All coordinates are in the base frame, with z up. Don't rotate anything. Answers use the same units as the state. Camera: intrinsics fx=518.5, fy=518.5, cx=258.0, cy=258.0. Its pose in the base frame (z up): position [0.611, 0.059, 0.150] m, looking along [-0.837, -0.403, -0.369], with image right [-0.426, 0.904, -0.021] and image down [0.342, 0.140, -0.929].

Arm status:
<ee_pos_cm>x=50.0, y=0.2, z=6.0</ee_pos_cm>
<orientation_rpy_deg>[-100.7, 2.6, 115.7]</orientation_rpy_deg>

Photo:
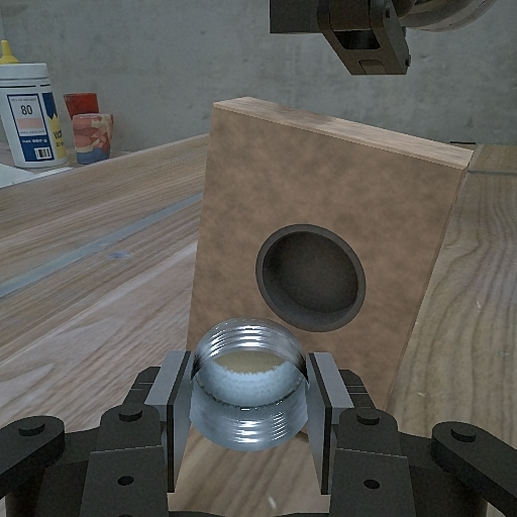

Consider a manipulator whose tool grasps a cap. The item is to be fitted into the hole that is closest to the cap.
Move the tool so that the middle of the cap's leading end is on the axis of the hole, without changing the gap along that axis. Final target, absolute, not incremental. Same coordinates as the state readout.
x=50.0, y=0.7, z=7.4
